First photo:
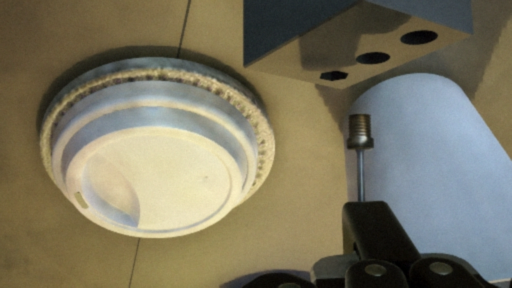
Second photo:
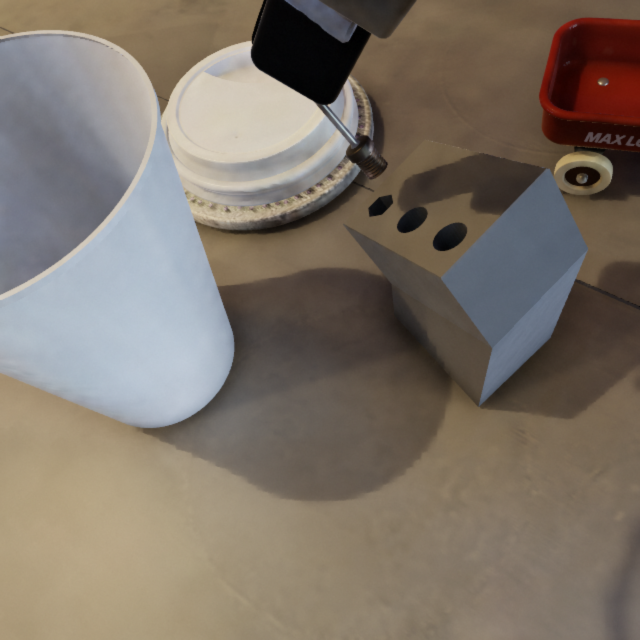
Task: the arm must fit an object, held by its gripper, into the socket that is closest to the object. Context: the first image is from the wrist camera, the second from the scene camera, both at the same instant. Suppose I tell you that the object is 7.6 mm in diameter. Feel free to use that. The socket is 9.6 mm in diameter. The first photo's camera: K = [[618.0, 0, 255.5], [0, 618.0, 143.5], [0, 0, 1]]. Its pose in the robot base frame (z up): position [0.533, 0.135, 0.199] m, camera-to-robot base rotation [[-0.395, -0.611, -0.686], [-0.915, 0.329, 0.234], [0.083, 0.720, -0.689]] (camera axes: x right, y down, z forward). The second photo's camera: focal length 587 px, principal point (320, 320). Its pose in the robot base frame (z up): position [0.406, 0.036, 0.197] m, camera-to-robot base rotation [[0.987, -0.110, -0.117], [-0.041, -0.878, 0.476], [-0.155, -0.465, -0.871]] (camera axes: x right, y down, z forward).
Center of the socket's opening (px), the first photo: (372, 58)
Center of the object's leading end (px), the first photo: (359, 115)
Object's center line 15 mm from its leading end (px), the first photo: (360, 168)
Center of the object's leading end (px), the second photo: (377, 170)
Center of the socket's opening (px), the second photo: (412, 219)
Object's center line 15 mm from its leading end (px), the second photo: (342, 129)
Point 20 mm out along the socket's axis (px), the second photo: (374, 167)
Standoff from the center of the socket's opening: 16.0 mm
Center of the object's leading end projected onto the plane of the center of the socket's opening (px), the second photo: (407, 211)
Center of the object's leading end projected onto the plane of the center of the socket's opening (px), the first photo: (357, 62)
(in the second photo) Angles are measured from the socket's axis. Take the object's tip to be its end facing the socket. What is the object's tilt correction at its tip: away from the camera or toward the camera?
The tip needs 4° away from the camera.
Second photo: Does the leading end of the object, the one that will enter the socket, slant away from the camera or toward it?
toward
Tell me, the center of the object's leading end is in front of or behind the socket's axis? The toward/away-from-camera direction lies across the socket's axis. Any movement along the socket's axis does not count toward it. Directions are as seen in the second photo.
Behind
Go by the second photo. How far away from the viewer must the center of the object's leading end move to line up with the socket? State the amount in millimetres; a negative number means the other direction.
-5.0
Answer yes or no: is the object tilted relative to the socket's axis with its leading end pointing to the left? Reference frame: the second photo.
No
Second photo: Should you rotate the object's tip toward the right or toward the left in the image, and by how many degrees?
Toward the left, 4°
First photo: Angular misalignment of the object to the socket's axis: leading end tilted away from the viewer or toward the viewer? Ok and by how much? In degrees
6° toward
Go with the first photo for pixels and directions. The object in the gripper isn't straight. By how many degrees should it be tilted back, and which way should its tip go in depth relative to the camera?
6°, tip away from the camera
